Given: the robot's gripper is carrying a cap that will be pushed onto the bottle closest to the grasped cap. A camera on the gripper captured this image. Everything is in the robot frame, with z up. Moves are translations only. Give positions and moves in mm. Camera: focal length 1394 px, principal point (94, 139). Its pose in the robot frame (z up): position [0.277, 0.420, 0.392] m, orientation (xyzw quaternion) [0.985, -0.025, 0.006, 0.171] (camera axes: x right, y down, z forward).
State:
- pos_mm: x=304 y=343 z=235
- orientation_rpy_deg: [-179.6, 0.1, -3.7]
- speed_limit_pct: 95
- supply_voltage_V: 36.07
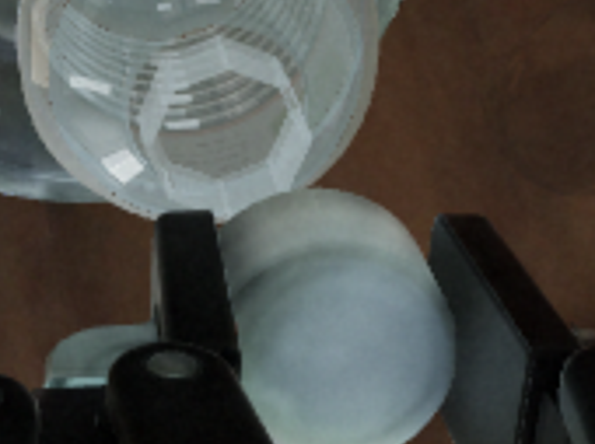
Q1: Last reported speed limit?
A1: 95%
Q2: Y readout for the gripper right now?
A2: 343 mm
